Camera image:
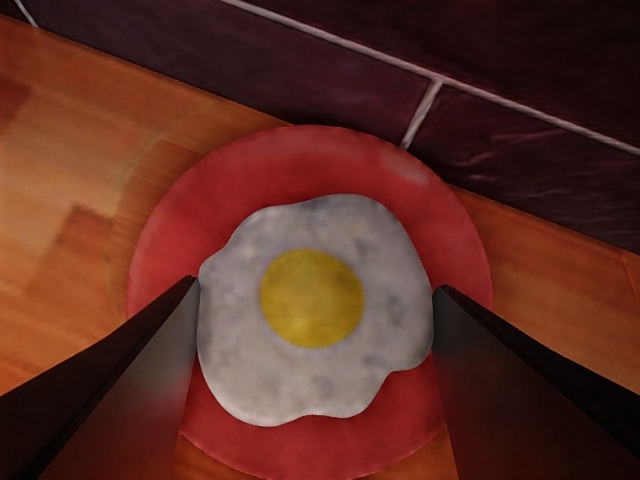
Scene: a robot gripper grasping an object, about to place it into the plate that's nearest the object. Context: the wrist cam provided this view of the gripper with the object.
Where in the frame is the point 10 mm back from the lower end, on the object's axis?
[315, 293]
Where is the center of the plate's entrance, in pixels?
[318, 289]
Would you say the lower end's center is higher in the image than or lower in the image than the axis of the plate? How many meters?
lower, 0.0050 m
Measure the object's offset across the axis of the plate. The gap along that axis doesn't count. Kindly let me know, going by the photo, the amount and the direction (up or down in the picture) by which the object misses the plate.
Down, 5.0 mm
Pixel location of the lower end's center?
[312, 303]
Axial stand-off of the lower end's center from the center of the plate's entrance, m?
Hard to tell when looking along the axis: probably 0.0070 to 0.0210 m. A look from the side would help.
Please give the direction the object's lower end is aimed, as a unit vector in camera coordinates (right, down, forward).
[-0.08, 0.33, 0.94]
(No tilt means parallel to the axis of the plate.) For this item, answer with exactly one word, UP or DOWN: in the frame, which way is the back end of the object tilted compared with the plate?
UP
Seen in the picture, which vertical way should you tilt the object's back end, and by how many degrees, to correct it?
Down, 4°
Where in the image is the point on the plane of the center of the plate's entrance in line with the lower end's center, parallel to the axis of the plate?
[310, 308]
